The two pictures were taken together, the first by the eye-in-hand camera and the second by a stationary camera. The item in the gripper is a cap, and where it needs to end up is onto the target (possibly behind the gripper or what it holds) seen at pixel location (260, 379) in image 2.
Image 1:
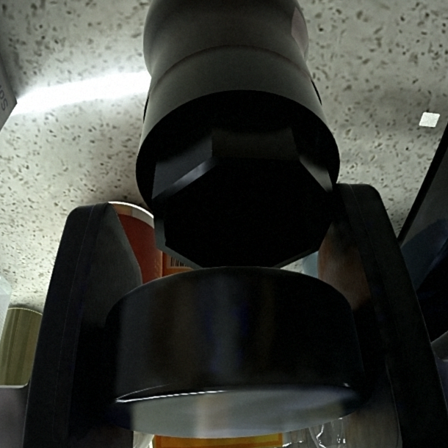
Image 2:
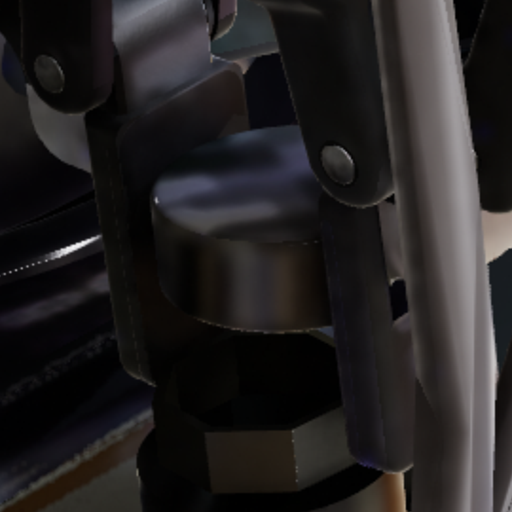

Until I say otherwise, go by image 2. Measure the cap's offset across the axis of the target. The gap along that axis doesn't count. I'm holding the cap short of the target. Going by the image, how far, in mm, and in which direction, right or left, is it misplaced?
5.4 mm, right

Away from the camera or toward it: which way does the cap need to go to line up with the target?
toward

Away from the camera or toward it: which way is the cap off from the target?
away

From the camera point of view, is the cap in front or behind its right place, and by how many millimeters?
Behind, 1.2 mm
